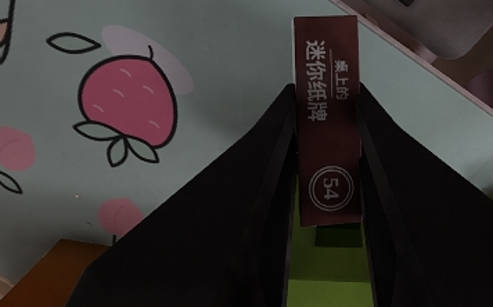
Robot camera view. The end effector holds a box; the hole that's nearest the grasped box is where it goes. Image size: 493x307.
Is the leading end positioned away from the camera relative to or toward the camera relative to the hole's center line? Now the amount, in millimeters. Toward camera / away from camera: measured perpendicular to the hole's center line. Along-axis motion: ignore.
toward, 27.2 mm

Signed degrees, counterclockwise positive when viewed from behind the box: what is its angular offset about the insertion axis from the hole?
+11

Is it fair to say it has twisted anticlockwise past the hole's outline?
Yes

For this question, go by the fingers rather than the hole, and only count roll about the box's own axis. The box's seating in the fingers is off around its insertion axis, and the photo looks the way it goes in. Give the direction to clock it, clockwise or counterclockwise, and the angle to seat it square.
clockwise, 7°

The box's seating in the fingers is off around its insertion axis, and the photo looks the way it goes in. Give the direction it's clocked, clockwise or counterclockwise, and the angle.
counterclockwise, 7°

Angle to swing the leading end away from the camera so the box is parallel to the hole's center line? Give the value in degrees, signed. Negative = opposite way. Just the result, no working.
14
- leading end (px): (324, 192)
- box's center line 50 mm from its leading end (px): (320, 50)
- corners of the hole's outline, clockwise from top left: (313, 171), (359, 171), (362, 248), (301, 246)
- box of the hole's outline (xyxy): [301, 171, 362, 248]
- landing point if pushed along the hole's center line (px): (327, 257)
